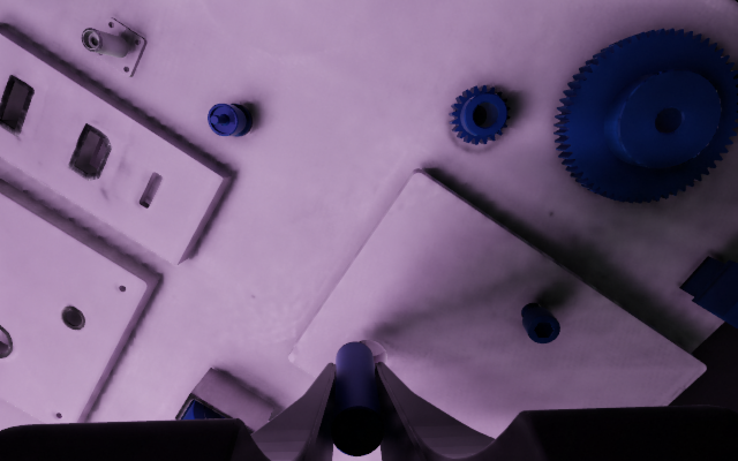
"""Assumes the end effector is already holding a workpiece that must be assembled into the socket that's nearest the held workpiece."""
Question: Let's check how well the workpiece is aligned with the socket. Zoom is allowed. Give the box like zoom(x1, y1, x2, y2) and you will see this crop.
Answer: zoom(280, 231, 510, 461)
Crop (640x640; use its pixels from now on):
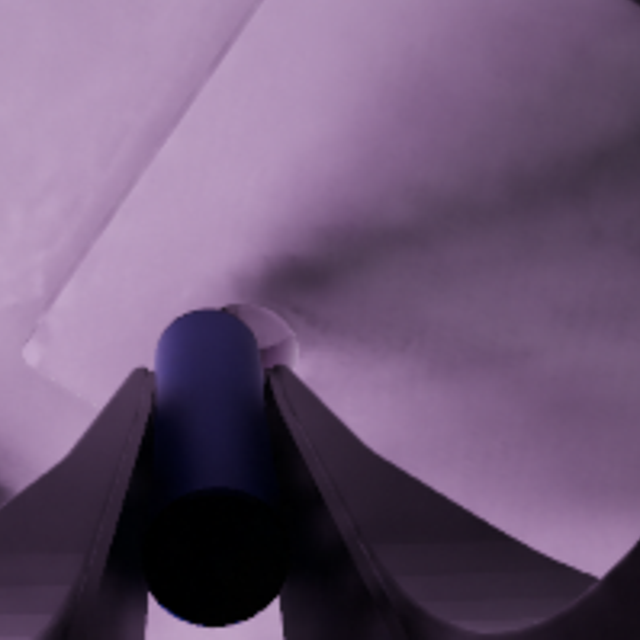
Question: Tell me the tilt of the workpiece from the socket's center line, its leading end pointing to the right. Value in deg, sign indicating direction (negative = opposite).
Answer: -7
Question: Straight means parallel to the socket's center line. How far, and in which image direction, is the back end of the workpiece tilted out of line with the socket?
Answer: 7° to the right
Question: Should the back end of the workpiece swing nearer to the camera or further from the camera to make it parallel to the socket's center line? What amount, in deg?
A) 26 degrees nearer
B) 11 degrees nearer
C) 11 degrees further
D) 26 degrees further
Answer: C
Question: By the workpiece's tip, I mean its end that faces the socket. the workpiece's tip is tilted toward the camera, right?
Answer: no
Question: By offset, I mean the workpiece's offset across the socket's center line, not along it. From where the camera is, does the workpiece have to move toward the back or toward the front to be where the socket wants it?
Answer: back
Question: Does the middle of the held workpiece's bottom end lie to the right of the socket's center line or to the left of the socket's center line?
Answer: Left
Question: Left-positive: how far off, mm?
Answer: 5.6 mm
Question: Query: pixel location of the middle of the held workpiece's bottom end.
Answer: (207, 357)
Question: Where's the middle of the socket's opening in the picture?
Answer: (245, 350)
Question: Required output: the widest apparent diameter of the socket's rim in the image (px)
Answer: 104 px
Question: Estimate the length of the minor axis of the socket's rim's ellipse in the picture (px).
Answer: 90 px
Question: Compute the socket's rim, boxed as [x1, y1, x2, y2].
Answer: [193, 304, 296, 395]
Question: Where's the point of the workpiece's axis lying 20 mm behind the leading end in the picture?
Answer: (210, 423)
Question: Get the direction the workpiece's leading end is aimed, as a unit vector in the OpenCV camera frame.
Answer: [-0.06, -0.10, 0.99]
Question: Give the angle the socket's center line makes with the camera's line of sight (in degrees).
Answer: 33 degrees
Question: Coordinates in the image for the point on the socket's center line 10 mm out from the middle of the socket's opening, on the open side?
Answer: (239, 387)
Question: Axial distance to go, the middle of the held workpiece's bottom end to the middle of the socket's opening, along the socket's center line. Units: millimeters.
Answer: 15.2 mm
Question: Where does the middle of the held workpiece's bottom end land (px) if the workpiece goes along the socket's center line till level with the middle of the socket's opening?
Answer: (218, 303)
